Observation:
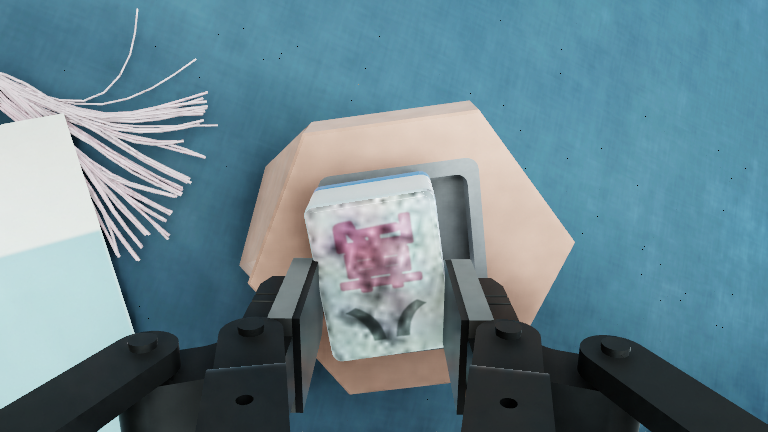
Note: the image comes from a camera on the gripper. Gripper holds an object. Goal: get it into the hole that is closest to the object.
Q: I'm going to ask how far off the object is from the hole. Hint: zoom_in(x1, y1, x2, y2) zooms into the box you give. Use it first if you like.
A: zoom_in(220, 40, 600, 420)
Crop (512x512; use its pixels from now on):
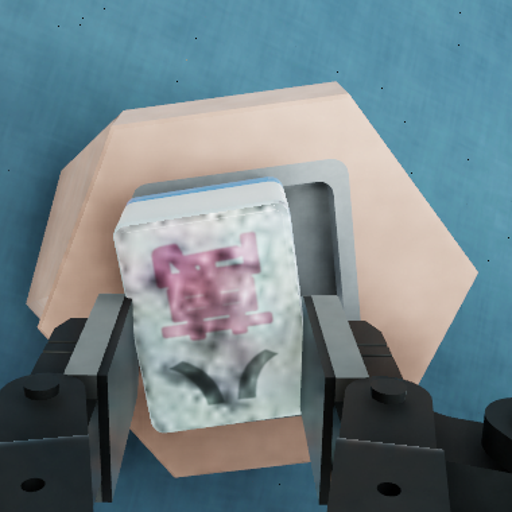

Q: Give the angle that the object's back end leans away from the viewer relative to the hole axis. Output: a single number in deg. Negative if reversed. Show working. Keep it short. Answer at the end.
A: If it were straight, the object would be seen about 21° from end-on
It's seen about 20° from end-on
Its back end leans 21 - 20 = 1° toward the viewer, so its leading end points away from the viewer
Answer: -1

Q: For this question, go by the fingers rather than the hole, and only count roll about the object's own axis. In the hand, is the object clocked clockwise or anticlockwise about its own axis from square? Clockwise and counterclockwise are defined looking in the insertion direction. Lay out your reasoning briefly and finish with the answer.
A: Across its leading end, its midline runs from x=143, y=295 to x=294, y=273
Square in the fingers, that would run from x=141, y=283 to x=295, y=285
So it's rolled about 9° anticlockwise
Answer: Anticlockwise

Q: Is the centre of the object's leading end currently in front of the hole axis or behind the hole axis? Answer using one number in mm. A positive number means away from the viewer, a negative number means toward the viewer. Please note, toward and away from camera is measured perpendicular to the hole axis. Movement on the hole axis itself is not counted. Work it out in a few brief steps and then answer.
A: Leading end at x=218, y=284, hole at x=255, y=301
Gap along the axis ≈ 2.0 mm
Pushed straight in, it lands at x=218, y=281
Its miss has a component of 21.4 px toward the viewer
Scale that way ≈ 4.35 px/mm
Offset = 21.4 / 4.35 = 4.9 mm
Answer: -4.9

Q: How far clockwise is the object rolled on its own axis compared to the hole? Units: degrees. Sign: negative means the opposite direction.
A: -1

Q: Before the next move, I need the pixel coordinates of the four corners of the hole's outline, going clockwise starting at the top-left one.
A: x=149, y=203, x=332, y=179, x=353, y=392, x=184, y=412

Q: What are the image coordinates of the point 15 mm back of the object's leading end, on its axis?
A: x=217, y=311

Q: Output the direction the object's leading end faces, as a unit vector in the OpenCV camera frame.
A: [0.01, -0.29, 0.96]

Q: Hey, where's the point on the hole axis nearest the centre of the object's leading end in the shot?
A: x=255, y=305

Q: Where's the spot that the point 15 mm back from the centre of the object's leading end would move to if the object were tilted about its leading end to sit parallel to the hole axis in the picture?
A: x=217, y=312

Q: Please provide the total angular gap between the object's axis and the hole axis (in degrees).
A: 1
